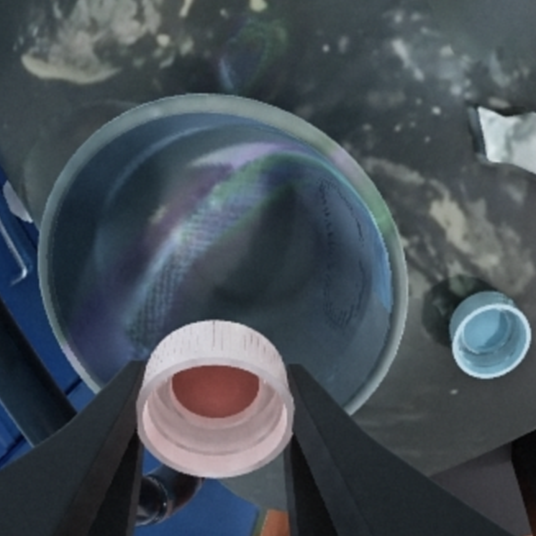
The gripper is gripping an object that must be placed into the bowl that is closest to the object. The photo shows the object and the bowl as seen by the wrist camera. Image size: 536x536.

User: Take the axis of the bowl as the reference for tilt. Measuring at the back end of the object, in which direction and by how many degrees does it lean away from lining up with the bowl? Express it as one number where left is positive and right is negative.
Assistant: -15.3°
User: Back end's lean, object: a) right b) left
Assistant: a
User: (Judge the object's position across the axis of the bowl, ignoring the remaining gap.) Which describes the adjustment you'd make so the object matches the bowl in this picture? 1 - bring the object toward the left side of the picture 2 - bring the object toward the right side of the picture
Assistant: 1
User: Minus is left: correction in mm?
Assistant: -12.7 mm
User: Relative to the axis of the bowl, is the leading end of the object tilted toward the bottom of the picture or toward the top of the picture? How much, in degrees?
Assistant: up, 3.7 degrees
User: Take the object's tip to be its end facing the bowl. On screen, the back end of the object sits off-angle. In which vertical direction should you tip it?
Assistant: Up
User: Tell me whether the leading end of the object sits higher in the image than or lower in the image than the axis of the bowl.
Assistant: lower
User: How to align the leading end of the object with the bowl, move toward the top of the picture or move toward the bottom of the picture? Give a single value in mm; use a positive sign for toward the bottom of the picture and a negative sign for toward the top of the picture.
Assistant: -4.8
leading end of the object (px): x=215, y=377
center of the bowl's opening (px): x=202, y=299
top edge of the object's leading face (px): x=215, y=318
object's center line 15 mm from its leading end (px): x=214, y=420
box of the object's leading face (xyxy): [148, 318, 283, 427]
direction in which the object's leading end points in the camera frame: [0.01, -0.28, 0.96]
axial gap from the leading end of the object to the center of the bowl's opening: 31.2 mm
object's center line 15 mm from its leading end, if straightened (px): x=194, y=414
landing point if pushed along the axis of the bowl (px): x=247, y=320
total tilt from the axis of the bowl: 15.8 degrees
